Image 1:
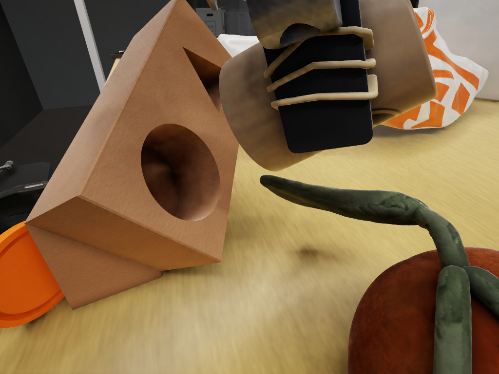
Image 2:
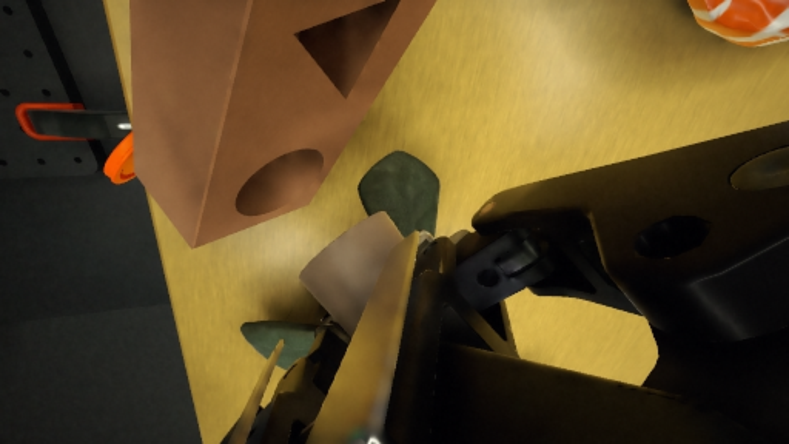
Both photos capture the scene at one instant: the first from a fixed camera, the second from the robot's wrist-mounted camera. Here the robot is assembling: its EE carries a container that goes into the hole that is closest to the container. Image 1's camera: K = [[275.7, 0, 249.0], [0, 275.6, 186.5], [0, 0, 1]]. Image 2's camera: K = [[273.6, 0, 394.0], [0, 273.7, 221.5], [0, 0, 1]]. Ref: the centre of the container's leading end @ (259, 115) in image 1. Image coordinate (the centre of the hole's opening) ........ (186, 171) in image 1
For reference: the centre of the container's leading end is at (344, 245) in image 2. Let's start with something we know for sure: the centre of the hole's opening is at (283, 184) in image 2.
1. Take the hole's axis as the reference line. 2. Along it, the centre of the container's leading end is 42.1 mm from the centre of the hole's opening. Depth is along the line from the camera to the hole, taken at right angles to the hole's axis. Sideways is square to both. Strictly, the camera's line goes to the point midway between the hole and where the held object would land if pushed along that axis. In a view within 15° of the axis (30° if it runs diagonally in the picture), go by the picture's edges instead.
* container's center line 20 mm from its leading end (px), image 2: (373, 282)
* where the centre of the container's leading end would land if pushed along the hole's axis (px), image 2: (284, 172)
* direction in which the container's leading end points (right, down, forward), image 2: [-0.63, -0.77, 0.11]
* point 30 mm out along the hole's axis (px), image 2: (323, 232)
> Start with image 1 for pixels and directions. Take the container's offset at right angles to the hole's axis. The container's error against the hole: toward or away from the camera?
Away
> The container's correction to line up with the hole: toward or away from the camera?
Toward
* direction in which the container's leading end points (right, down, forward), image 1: [-0.78, 0.27, 0.56]
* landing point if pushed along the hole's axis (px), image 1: (185, 151)
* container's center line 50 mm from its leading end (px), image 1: (401, 42)
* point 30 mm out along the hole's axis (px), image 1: (237, 149)
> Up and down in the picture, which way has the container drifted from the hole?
Up
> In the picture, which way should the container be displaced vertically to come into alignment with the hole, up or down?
Down
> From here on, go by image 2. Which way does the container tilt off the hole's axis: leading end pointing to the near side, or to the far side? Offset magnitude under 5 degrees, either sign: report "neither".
neither
